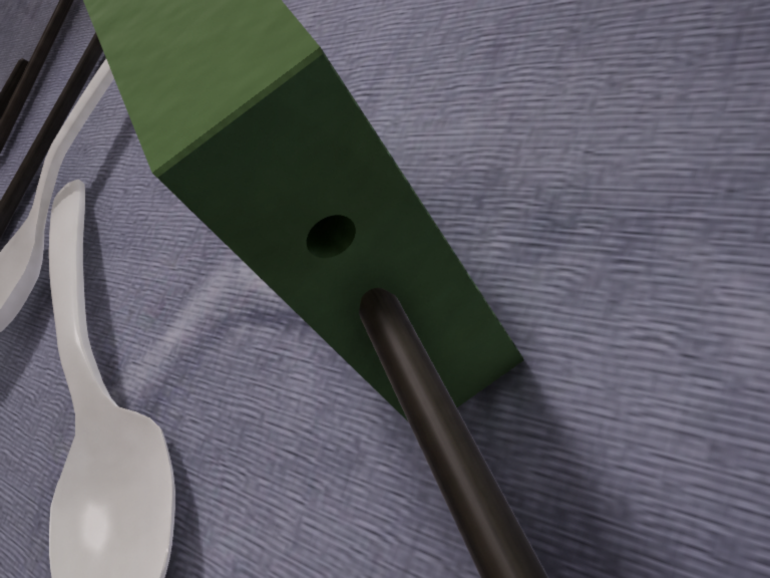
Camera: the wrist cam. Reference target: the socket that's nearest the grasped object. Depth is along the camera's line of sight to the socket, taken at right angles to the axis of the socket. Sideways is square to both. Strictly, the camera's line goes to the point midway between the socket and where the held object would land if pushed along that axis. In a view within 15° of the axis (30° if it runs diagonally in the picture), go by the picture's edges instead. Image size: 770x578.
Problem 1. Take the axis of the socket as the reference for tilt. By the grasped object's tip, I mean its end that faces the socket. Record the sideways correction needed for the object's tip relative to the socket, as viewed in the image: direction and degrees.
Left, 4.0°
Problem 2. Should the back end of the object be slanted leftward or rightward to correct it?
It should be slanted rightward.
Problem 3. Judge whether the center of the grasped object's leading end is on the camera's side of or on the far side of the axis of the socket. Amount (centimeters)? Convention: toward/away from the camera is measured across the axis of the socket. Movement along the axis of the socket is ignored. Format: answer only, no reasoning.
0.26 cm to the far side
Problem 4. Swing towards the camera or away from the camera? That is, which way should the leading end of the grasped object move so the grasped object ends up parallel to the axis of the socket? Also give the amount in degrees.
1.6 deg towards
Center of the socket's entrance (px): (331, 236)
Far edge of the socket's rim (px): (341, 253)
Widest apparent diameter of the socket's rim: 53 px
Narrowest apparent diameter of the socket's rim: 39 px
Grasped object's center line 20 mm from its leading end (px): (446, 443)
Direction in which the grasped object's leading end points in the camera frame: [-0.34, -0.64, 0.69]
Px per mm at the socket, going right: 8.9
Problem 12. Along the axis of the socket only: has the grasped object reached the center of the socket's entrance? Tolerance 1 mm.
No
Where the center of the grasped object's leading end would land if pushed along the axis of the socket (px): (343, 248)
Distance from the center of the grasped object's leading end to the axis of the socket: 0.26 cm
